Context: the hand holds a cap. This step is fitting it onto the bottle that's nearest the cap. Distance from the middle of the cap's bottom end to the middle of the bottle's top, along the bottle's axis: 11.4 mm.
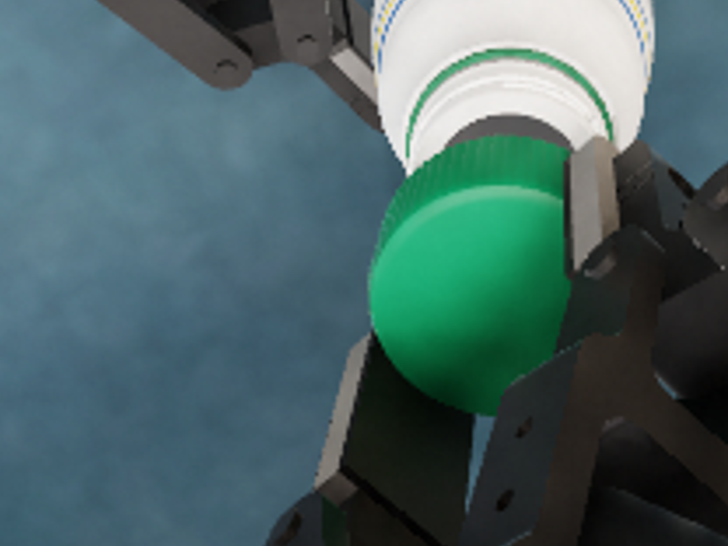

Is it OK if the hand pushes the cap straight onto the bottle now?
Not yet. Tilt the cap's rear end 2° right, pivoting on its leading end. Shift the cap 7 mm closer to the camera. Then slide it straight on.
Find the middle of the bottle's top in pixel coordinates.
[509, 184]
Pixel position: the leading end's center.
[507, 251]
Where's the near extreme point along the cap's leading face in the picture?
[510, 133]
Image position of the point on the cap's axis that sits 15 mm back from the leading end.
[502, 299]
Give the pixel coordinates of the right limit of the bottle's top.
[610, 186]
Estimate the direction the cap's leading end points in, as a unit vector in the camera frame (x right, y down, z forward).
[0.03, -0.30, 0.95]
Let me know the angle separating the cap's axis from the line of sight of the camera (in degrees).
29°
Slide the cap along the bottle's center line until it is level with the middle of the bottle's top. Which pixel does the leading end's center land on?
[508, 218]
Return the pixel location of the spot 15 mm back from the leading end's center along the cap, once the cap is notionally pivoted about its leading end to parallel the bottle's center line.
[506, 300]
